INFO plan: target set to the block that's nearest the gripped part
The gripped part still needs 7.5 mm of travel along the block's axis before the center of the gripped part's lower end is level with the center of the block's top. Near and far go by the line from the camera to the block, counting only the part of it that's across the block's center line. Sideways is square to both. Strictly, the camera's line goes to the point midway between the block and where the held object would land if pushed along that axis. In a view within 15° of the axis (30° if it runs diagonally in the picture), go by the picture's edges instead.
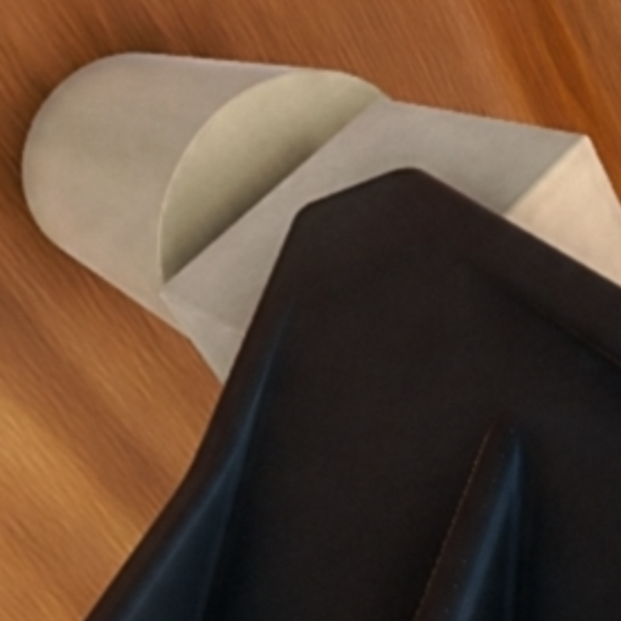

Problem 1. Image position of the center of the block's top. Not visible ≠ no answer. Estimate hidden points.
(304, 223)

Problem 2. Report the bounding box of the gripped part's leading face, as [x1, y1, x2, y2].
[153, 93, 499, 512]

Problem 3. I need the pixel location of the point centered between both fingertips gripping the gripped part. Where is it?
(461, 292)

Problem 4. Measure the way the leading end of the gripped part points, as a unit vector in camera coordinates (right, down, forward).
[-0.60, -0.13, 0.79]

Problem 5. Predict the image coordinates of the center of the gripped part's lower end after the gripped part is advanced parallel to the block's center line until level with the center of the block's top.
(305, 280)

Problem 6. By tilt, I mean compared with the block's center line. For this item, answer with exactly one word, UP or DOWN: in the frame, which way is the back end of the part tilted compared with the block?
UP

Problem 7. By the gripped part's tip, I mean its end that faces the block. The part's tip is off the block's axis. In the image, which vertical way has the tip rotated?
Down

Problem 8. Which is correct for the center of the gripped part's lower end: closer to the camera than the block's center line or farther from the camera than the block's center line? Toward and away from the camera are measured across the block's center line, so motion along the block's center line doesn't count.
Farther

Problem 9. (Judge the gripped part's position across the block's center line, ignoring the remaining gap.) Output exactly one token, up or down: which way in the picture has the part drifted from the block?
down

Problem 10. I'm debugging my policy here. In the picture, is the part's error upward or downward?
Downward

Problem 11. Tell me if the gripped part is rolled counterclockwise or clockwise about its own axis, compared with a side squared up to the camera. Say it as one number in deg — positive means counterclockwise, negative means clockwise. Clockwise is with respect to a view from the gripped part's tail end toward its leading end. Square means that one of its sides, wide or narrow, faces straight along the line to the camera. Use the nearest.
-28

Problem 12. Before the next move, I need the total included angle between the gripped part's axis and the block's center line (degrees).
5°
